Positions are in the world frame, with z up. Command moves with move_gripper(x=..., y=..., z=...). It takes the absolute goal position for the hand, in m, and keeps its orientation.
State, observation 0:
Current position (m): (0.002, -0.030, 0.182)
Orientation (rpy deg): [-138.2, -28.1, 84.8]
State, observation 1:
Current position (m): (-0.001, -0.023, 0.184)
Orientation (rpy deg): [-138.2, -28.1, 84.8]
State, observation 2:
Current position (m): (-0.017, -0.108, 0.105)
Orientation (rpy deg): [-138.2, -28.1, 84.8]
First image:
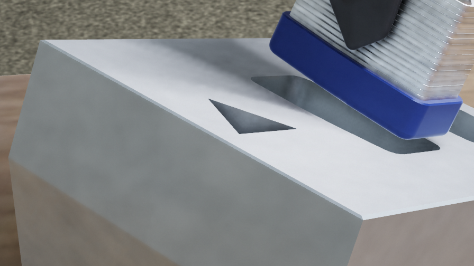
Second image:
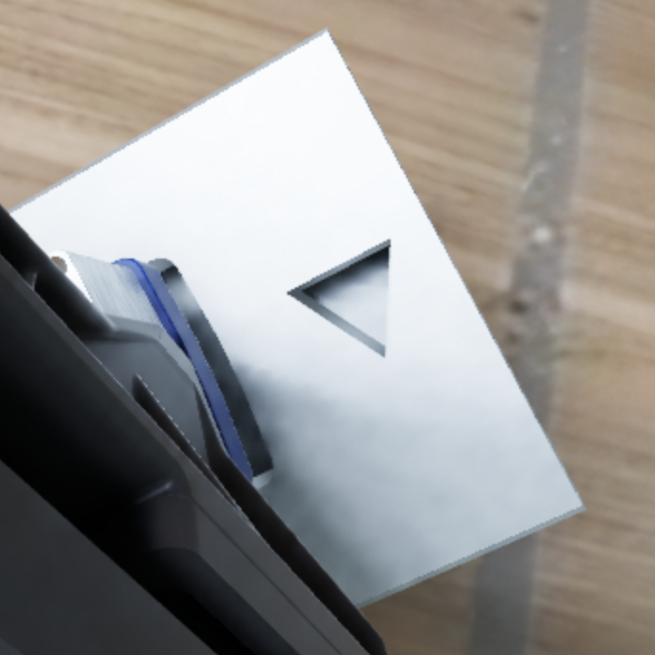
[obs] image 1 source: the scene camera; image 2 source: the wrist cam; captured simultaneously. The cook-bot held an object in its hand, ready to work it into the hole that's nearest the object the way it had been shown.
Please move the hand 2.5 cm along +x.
move_gripper(x=0.008, y=-0.108, z=0.105)
